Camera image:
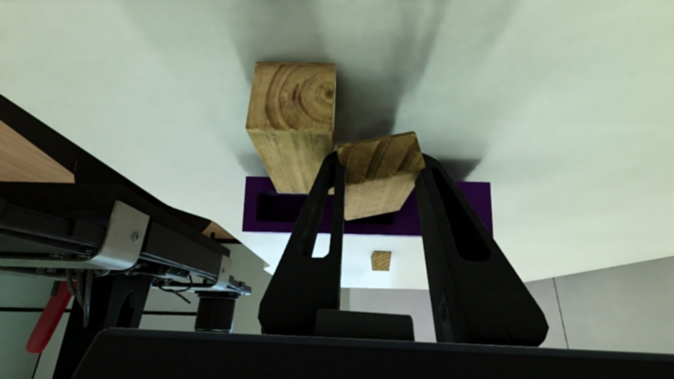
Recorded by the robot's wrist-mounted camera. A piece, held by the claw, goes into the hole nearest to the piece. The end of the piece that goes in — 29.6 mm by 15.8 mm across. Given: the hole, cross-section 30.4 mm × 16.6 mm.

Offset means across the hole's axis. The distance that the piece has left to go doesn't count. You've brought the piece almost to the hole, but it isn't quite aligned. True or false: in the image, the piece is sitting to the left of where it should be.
False
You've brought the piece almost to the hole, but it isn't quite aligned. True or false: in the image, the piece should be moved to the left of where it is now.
True
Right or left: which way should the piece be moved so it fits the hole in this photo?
left
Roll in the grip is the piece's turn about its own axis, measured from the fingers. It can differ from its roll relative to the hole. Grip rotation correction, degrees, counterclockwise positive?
-13°
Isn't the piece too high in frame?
Yes
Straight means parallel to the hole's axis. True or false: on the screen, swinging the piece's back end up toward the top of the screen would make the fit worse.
True
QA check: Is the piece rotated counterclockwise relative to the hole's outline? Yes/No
Yes
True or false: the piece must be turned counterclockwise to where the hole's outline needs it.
False
